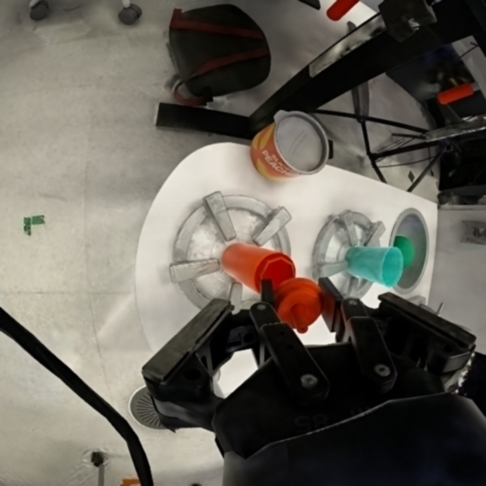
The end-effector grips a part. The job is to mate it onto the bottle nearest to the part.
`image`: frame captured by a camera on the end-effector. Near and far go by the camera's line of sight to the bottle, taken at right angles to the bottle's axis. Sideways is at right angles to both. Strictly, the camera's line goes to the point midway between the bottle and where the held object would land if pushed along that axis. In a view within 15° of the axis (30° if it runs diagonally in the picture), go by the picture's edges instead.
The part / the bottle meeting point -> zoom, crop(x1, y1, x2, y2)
crop(230, 210, 360, 340)
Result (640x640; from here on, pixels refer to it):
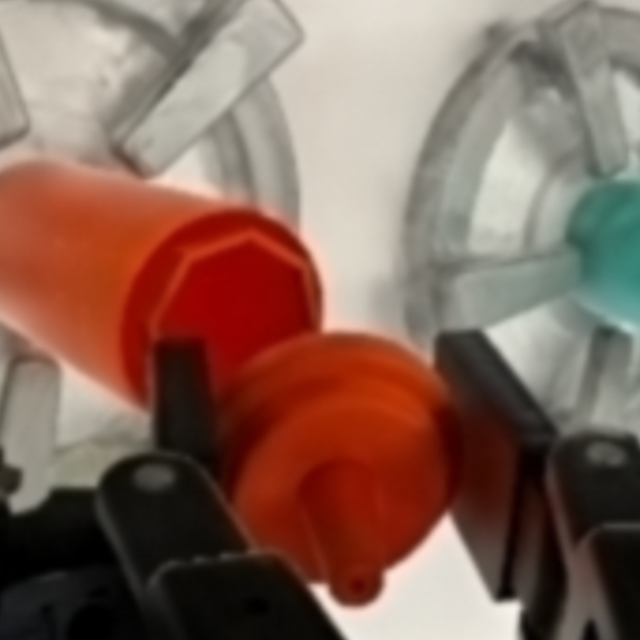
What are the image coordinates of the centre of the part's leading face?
(328,450)
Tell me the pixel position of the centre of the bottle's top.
(239,330)
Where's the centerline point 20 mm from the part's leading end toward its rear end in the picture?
(352,530)
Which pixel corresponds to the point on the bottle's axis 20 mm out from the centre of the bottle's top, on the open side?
(315,360)
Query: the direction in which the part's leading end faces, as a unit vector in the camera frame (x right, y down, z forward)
[0.05, -0.26, 0.96]
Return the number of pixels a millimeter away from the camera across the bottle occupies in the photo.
5.8
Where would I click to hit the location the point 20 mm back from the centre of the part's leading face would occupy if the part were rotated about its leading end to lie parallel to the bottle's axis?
(420,496)
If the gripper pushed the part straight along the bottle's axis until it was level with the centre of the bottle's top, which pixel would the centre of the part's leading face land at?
(243,407)
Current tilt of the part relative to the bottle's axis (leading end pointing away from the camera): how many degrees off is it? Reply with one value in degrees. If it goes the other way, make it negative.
17.9
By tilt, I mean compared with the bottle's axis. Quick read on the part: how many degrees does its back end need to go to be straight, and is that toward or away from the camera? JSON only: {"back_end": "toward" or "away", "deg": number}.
{"back_end": "away", "deg": 17.9}
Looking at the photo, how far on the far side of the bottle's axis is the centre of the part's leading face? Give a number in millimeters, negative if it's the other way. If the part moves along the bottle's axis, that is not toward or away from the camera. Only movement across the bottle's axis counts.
6.4
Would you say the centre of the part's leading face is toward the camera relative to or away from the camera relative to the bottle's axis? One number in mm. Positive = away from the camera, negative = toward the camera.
6.4
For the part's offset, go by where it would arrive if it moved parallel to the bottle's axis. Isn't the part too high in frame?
No
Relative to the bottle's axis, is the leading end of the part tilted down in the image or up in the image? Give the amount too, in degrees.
20.2° up
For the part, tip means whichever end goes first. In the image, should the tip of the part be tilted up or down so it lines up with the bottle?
down
